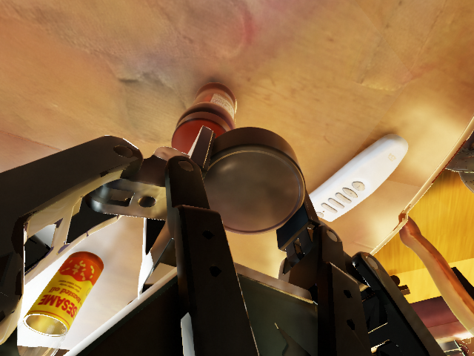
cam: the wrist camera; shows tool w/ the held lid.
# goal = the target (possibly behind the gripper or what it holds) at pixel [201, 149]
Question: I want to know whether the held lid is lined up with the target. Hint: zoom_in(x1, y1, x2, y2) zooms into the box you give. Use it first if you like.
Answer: zoom_in(120, 60, 380, 320)
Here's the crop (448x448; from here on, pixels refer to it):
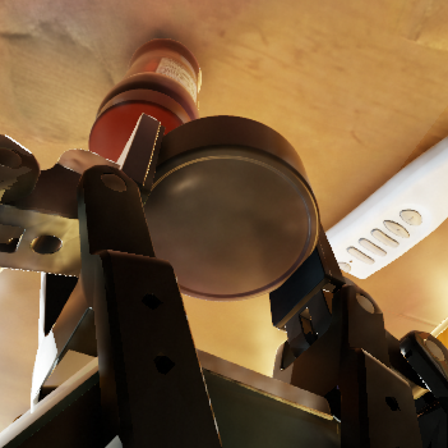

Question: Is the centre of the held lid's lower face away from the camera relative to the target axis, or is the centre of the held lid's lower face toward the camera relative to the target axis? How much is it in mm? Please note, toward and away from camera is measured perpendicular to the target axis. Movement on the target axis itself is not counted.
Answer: Toward, 9 mm

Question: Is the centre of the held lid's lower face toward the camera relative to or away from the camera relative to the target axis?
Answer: Toward
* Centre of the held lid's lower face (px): (221,195)
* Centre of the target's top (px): (140,154)
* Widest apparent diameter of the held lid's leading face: 169 px
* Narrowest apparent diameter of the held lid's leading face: 145 px
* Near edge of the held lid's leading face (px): (237,114)
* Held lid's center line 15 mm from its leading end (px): (222,225)
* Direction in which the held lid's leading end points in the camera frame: [0.03, -0.55, 0.83]
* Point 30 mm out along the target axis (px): (128,195)
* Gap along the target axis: 38 mm
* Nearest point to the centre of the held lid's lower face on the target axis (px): (124,210)
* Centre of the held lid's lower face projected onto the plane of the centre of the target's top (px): (218,141)
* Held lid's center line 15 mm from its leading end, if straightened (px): (224,225)
